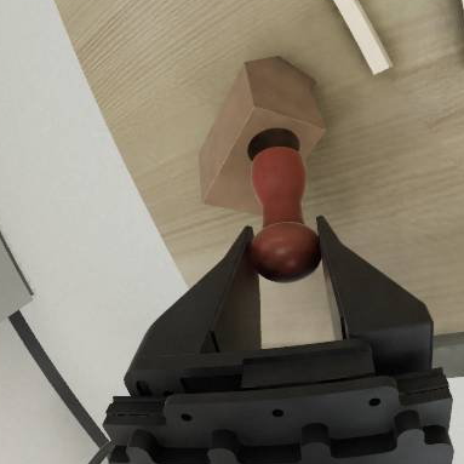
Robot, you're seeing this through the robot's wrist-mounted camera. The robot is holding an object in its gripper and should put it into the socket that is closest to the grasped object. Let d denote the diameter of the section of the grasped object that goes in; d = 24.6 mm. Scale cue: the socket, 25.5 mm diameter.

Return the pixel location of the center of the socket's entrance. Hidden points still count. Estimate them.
(273, 148)
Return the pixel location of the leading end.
(277, 165)
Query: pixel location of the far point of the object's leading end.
(282, 183)
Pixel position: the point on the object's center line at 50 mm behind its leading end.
(286, 259)
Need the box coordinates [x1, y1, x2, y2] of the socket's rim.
[247, 127, 299, 168]
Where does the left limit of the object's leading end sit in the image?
(251, 170)
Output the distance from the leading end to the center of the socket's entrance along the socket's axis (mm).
15.9 mm
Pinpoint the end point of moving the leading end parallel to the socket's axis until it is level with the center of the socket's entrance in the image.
(272, 143)
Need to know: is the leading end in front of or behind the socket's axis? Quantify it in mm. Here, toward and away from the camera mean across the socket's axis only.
In front, 3.7 mm
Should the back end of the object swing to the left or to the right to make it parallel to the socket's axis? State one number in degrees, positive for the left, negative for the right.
-6
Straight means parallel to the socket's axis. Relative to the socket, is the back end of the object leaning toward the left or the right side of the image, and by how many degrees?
Toward the left side, 6 degrees
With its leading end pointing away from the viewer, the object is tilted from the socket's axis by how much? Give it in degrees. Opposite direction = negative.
0
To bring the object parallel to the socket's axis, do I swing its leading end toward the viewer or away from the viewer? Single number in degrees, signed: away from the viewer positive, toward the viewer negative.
0
